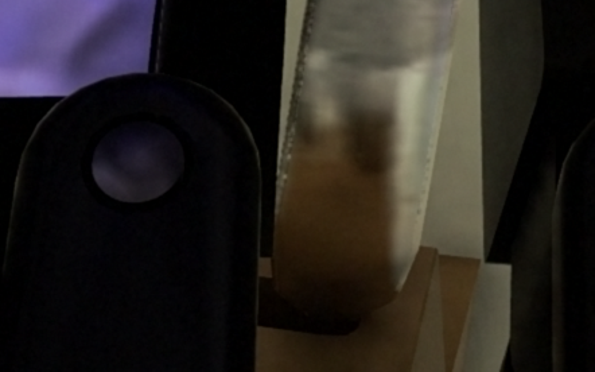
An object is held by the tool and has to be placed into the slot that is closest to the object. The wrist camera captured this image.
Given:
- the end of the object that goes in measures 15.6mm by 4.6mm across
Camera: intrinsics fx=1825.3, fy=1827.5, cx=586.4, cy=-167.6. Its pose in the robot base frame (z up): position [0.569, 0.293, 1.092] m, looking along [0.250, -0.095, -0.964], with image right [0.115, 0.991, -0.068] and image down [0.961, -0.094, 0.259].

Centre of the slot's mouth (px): (287, 304)
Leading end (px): (332, 308)
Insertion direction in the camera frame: [-0.02, 0.71, 0.70]
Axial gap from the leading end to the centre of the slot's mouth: 0.11 cm
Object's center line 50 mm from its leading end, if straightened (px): (293, 27)
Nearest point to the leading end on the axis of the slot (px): (286, 299)
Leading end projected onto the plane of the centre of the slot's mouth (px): (333, 313)
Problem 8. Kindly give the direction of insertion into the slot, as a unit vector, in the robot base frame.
[0.86, -0.16, -0.49]
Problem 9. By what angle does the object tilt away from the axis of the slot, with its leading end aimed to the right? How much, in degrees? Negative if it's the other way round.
-7
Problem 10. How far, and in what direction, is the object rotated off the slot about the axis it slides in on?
8 degrees counterclockwise
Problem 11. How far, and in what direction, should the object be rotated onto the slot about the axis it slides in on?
8 degrees clockwise
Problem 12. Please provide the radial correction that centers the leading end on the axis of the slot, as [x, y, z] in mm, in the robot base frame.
[-1.2, -5.2, -0.4]
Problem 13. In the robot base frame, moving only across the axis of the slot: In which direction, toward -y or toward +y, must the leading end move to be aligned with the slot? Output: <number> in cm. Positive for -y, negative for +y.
0.52
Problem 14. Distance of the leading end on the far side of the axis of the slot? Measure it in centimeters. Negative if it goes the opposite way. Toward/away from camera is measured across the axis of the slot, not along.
-0.22
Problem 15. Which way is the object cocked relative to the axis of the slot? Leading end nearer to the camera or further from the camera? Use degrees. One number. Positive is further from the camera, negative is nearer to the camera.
9
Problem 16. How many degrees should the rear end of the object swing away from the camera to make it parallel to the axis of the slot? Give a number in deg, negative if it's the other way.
9
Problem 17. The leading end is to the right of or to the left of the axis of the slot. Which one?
Right
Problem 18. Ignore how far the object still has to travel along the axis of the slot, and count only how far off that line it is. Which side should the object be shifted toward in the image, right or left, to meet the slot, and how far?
Left, 4.9 mm
